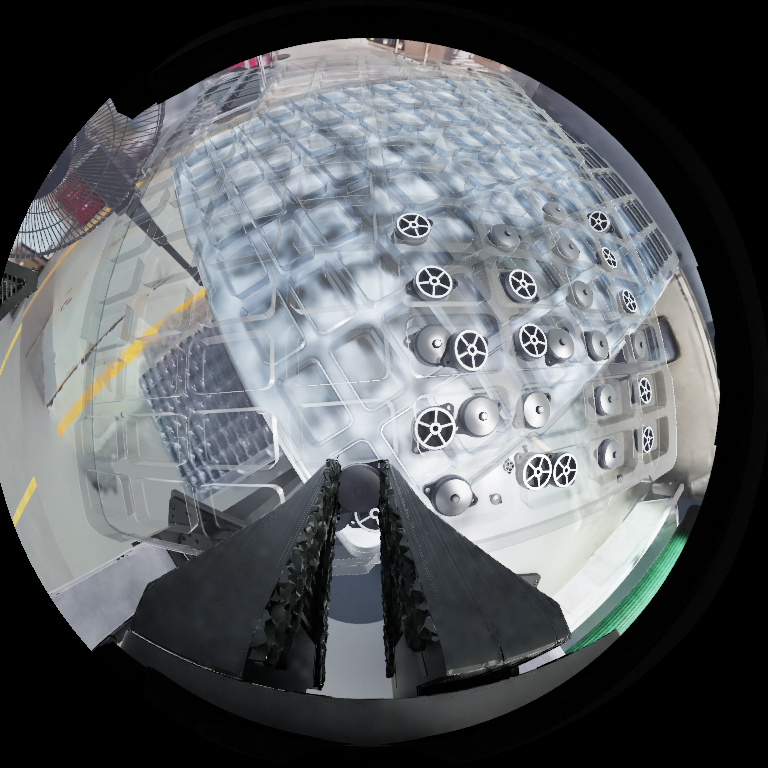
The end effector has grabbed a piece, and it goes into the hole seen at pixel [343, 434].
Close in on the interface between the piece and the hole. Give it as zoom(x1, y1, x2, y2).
zoom(210, 380, 490, 660)
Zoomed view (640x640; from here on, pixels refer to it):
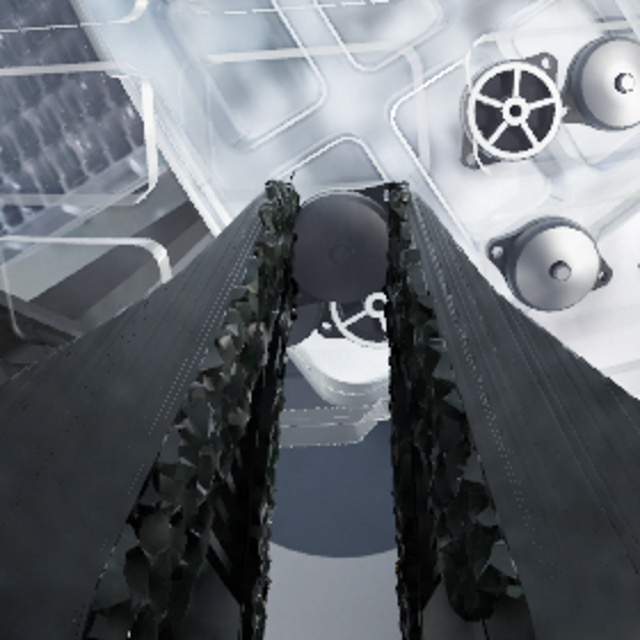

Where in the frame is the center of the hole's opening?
(305, 123)

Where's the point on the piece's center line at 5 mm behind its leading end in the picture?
(341, 249)

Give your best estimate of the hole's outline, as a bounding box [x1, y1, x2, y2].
[180, 36, 434, 206]

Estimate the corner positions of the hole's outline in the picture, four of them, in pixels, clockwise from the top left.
(180, 54), (421, 36), (434, 189), (193, 206)

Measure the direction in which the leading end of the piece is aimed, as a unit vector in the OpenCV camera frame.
[-0.08, 0.16, 0.98]

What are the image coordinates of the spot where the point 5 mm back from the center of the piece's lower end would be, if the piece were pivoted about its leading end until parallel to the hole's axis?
(341, 250)

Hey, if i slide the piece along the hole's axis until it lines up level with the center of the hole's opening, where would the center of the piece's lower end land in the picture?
(342, 238)

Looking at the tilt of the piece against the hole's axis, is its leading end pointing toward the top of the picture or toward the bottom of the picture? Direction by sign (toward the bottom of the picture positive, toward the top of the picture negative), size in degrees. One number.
+2

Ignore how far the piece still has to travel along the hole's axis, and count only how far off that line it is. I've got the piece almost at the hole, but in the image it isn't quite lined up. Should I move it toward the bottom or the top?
top

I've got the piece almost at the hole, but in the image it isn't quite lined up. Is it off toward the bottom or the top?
bottom
